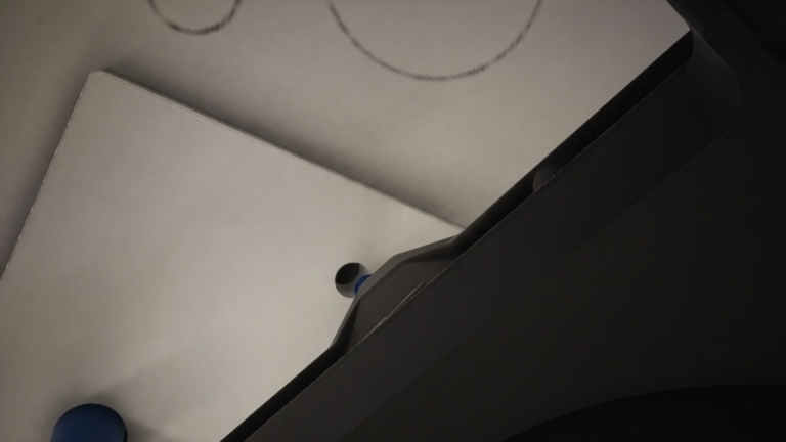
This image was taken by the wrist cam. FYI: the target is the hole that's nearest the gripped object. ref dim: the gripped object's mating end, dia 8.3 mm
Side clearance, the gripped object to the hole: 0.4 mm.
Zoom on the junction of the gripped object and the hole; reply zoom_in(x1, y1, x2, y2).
zoom_in(310, 230, 420, 340)
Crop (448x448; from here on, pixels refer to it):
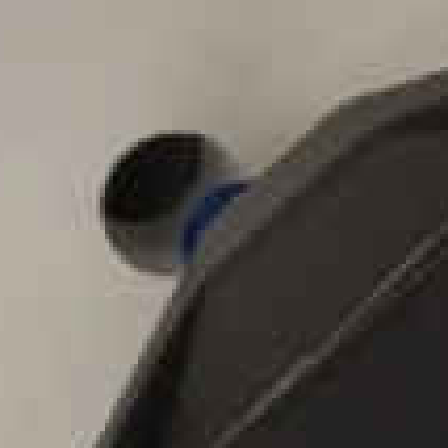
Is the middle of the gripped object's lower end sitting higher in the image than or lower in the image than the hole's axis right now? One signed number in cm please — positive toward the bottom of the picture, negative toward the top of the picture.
0.17
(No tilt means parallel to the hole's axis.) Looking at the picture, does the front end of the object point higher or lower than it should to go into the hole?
lower
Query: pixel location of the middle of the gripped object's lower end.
(243, 248)
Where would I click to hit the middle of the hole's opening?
(175, 205)
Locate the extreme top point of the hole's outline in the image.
(174, 133)
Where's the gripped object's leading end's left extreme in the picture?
(177, 253)
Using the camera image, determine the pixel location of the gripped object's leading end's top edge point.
(240, 180)
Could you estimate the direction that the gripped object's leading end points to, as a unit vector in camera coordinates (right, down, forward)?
[-0.31, -0.01, 0.95]
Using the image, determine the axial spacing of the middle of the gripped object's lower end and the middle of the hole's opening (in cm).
0.51
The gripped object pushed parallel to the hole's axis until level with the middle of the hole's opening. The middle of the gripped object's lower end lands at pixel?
(226, 228)
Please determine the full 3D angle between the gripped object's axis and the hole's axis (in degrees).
10
